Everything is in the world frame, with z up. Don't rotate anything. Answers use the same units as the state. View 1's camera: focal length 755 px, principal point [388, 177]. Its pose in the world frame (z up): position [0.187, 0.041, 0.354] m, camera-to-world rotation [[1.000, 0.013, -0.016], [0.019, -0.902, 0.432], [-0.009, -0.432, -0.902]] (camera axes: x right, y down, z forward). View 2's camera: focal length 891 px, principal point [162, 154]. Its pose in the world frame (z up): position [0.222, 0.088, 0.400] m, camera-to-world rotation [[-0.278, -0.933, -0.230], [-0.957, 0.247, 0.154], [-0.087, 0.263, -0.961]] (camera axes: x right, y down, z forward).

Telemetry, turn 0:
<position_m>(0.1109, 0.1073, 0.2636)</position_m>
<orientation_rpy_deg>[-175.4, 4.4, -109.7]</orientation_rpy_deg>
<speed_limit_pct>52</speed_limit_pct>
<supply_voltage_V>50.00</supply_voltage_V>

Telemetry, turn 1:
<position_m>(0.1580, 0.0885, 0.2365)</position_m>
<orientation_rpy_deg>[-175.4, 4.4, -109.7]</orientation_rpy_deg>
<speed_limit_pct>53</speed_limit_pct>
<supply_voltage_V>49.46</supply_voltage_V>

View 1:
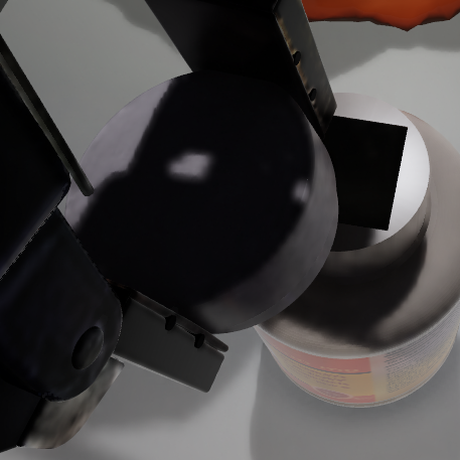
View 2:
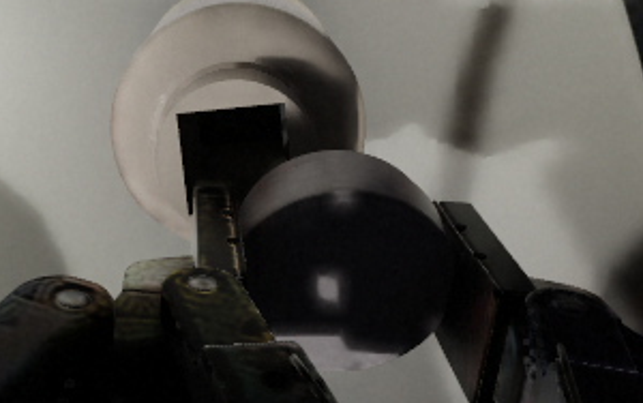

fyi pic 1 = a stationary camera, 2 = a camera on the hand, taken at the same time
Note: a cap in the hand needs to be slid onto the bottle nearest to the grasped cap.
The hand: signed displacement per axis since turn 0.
(0.0471, -0.0188, -0.0271)

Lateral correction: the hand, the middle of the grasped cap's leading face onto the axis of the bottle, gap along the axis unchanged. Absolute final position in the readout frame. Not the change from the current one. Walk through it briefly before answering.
Now at (0.1580, 0.0885, 0.2365)
Move by (0.0166, 0.0143, 0.0000)
x: 0.1580 + 0.0166 = 0.1746
y: 0.0885 + 0.0143 = 0.1028
z: 0.2365 + 0.0000 = 0.2365
Answer: (0.1746, 0.1028, 0.2365)
